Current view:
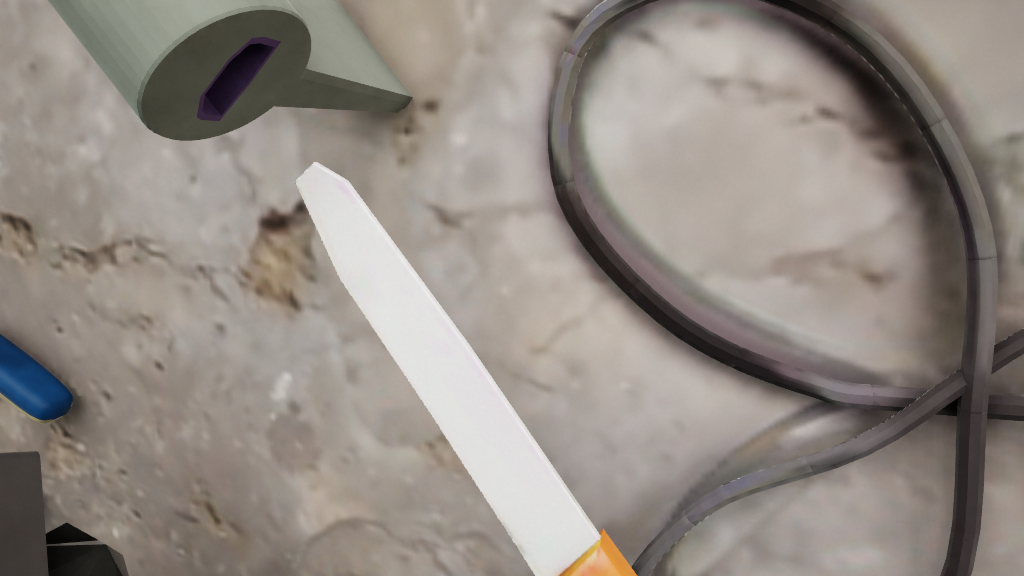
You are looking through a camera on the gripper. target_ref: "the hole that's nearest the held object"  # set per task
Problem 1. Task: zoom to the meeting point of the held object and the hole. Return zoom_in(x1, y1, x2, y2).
zoom_in(80, 0, 550, 470)
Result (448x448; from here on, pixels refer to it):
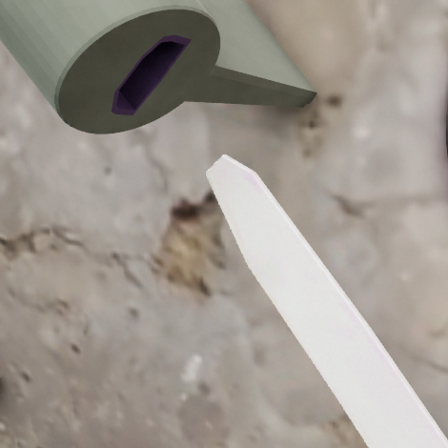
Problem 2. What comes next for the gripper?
Tilt the held object's rear end 3.4° right, pivoting on its leading end. Move the held object 12 mm closer to the camera. Then guide it straight in.
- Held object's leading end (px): (215,163)
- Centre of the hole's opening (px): (146,76)
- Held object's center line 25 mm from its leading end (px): (278,255)
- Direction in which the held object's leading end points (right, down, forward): [-0.56, -0.83, -0.01]
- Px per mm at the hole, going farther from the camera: 2.8
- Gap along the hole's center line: 18 mm
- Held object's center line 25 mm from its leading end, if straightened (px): (283,250)
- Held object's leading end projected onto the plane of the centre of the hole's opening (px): (165,99)
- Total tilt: 3.6°
